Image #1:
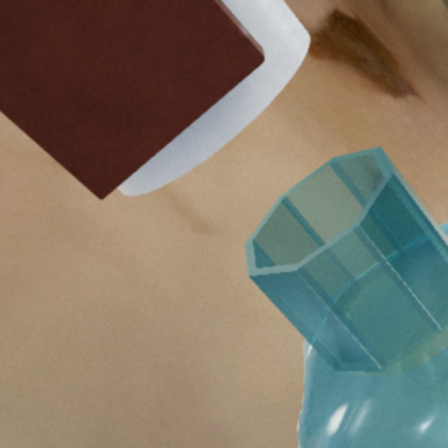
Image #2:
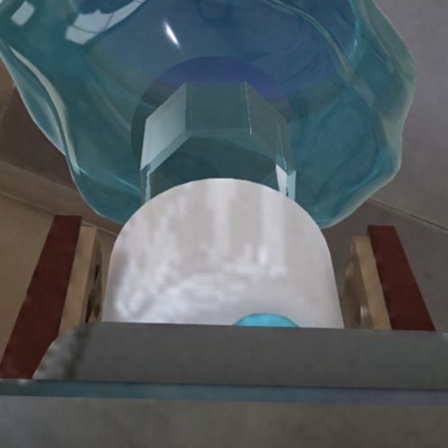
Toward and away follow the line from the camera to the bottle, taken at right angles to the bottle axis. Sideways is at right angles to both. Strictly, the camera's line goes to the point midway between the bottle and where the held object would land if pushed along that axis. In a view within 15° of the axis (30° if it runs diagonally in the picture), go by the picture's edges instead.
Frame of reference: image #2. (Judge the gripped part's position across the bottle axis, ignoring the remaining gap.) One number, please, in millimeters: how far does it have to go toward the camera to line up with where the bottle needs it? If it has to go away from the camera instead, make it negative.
+2.1 mm
